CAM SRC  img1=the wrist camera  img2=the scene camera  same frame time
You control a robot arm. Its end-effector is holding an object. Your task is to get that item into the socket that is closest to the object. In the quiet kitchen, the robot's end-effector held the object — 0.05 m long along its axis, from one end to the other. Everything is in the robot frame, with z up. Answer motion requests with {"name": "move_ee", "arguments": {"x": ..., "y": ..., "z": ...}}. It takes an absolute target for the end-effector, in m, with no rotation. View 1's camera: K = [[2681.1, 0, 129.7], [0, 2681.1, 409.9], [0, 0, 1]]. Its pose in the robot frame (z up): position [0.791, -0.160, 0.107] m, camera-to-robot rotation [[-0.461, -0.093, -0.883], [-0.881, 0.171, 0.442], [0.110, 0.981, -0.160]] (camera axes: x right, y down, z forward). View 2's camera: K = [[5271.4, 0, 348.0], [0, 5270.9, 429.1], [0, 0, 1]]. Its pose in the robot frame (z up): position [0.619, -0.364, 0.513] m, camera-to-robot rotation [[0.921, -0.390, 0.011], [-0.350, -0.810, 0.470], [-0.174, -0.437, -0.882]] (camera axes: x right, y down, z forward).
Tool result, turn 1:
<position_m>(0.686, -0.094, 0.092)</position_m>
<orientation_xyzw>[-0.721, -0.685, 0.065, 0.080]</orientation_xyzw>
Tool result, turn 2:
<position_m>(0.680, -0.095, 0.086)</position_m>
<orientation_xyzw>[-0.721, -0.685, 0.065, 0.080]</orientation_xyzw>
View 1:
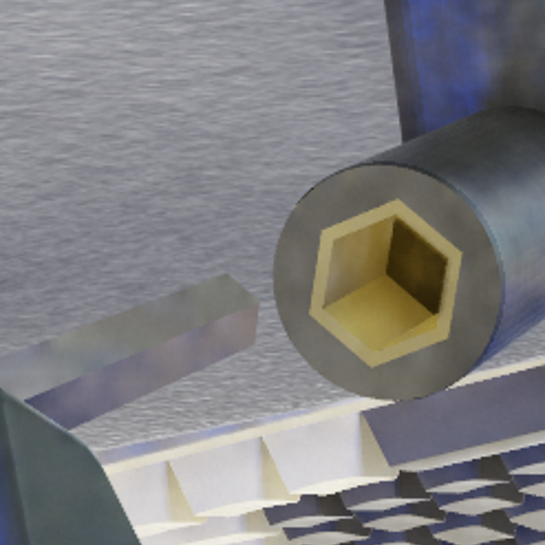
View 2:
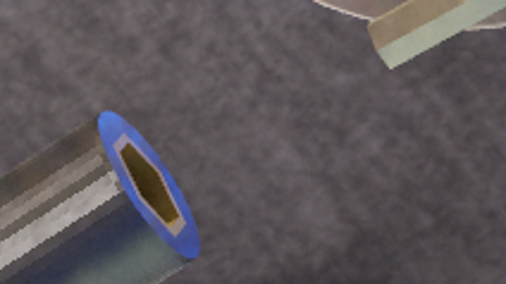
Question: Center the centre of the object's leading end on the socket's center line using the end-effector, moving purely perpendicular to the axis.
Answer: {"name": "move_ee", "arguments": {"x": 0.679, "y": -0.096, "z": 0.089}}
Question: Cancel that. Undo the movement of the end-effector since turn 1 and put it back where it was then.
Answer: {"name": "move_ee", "arguments": {"x": 0.686, "y": -0.094, "z": 0.092}}
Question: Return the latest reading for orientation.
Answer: [-0.721, -0.685, 0.065, 0.080]
